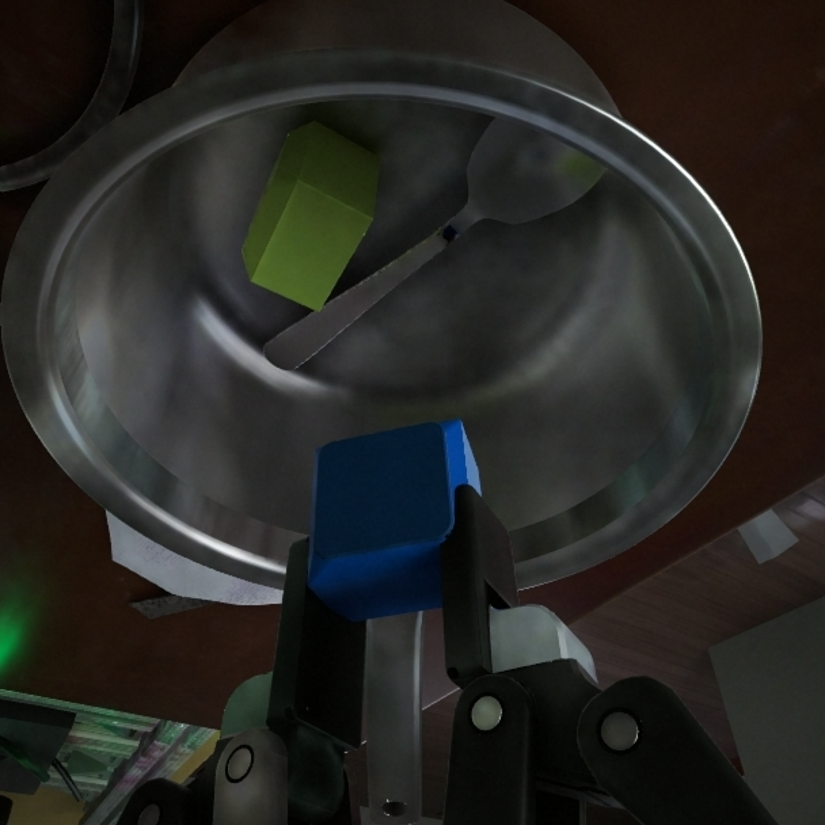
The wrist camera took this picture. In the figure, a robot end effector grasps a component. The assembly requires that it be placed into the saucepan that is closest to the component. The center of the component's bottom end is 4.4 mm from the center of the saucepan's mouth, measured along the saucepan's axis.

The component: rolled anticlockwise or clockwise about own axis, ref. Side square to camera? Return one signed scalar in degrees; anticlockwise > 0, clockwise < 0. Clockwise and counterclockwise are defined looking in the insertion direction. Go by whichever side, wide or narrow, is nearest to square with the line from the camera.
15
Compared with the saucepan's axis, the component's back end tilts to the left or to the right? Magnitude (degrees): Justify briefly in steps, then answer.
Leading end at (397, 455)
30 mm back along its center line: (402, 581)
If it were straight, that would be at (393, 575)
The difference has a component of 9.6 px to the right
At about 5.22 px/mm, that's 9.6 / 5.22 = 1.8 mm
Its back end leans asin(1.8 / 30) = 3° that way, so its leading end points to the left
Final answer: Right, 3 degrees
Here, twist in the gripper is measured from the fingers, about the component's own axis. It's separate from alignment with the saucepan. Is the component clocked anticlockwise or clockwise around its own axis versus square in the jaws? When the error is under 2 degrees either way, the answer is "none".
Clockwise
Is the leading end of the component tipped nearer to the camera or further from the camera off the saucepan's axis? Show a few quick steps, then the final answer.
Leading end at (397, 455)
30 mm back along its center line: (402, 581)
If it were straight, that would be at (393, 575)
The difference has a component of 6.5 px further from the camera
At about 2.68 px/mm, that's 6.5 / 2.68 = 2.4 mm
Its back end leans asin(2.4 / 30) = 5° that way, so its leading end points nearer to the camera
Final answer: Nearer
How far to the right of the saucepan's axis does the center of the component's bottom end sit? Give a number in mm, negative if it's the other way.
1.7
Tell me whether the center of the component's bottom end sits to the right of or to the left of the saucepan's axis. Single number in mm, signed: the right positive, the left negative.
1.7
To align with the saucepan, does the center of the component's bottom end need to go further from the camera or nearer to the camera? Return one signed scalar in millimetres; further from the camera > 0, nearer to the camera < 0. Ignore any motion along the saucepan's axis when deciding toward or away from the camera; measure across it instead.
-2.2
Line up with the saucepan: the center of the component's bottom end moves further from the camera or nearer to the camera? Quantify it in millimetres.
Nearer, 2.2 mm
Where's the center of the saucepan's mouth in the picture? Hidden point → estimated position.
(391, 433)
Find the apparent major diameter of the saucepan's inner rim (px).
685 px
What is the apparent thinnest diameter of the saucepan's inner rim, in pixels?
494 px
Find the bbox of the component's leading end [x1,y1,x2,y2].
[310, 412, 478, 493]
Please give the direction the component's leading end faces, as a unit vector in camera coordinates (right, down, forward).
[-0.06, -0.79, 0.60]
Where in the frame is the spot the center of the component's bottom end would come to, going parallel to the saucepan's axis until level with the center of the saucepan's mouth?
(398, 440)
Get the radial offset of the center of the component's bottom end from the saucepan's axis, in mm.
2.8 mm
